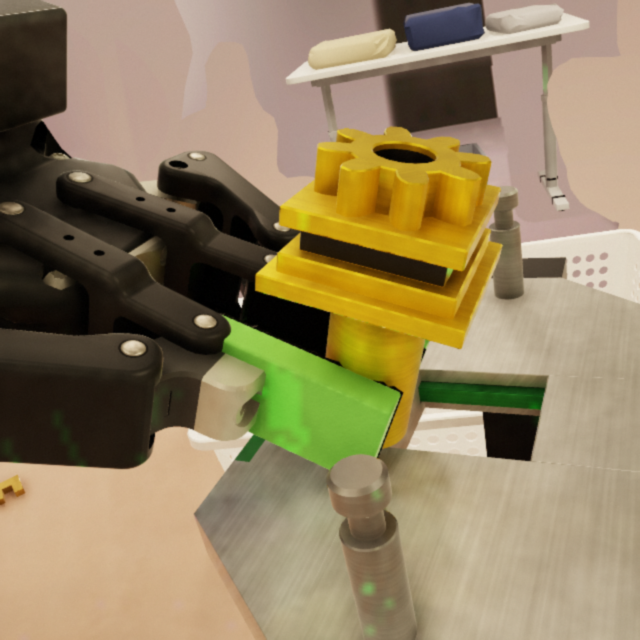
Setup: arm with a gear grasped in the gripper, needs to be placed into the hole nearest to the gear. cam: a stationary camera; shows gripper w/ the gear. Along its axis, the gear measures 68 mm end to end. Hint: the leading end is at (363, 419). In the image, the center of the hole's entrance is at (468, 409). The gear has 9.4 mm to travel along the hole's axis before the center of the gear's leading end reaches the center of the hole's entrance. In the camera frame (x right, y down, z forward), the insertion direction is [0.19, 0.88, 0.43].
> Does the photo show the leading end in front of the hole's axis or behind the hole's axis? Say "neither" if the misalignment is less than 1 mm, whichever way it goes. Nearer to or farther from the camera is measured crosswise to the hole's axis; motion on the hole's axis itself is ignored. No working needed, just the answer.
in front
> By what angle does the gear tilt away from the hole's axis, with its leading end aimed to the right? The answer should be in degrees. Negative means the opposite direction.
-16
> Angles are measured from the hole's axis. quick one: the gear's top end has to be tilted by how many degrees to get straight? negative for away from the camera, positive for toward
-5°
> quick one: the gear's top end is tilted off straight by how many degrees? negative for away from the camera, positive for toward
+5°
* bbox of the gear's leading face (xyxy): [319, 392, 407, 450]
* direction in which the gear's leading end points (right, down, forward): [-0.08, 0.84, 0.53]
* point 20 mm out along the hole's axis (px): (460, 343)
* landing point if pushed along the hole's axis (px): (369, 449)
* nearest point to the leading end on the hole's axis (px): (464, 379)
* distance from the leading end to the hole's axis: 29.2 mm
